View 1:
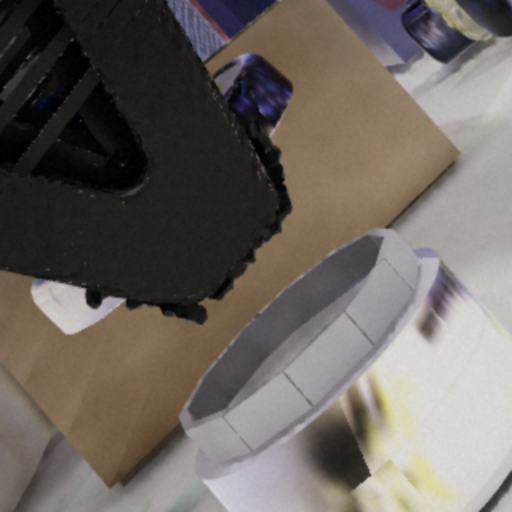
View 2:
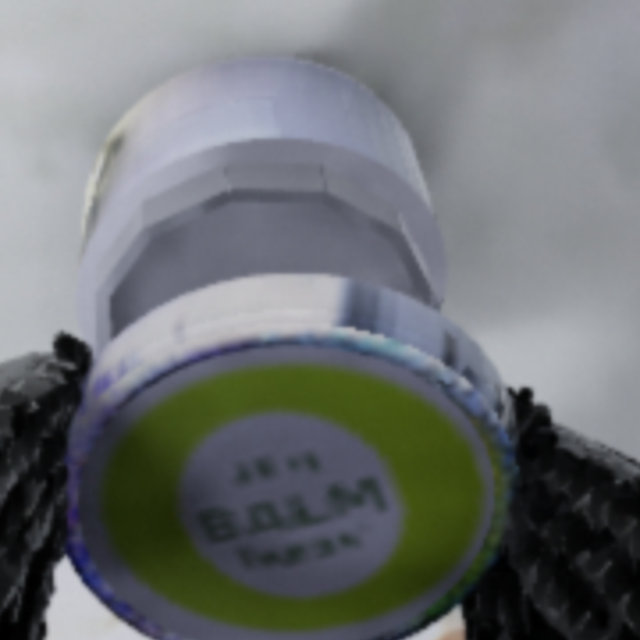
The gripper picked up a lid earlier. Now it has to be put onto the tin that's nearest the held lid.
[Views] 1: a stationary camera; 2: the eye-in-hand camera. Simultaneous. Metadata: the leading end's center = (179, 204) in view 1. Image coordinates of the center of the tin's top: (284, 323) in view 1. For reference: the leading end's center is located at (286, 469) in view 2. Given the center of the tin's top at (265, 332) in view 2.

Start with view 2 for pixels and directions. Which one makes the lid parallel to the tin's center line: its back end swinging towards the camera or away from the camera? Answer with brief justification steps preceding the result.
If it were straight, the lid would be seen about 47° from end-on
It's seen about 40° from end-on
Its back end leans 47 - 40 = 7° towards the camera, so its leading end points away from the camera
Answer: Away
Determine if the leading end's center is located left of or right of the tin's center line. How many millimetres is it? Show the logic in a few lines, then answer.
Leading end at (286, 469), tin at (265, 332)
Gap along the axis ≈ 19.5 mm
Pushed straight on, it lands at (271, 331)
Its miss has a component of 6.4 px right
Scale that way ≈ 9.78 px/mm
Offset = 6.4 / 9.78 = 0.7 mm
Answer: 0.7 mm right
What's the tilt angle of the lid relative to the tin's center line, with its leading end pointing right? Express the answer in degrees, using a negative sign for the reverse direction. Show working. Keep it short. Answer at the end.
Leading end at (286, 469)
10 mm back along its center line: (285, 546)
If it were straight, that would be at (295, 555)
The difference has a component of 9.5 px left
At about 11.94 px/mm, that's 9.5 / 11.94 = 0.8 mm
Its back end leans asin(0.8 / 10) = 5° that way, so its leading end points right
Answer: 5
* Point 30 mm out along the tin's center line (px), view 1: (126, 140)
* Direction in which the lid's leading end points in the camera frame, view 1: [0.73, 0.69, 0.05]
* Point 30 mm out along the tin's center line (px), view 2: (288, 561)
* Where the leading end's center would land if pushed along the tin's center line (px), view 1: (282, 323)
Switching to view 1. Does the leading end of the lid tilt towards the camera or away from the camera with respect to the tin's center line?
Away
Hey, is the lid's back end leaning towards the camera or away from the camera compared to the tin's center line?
Towards
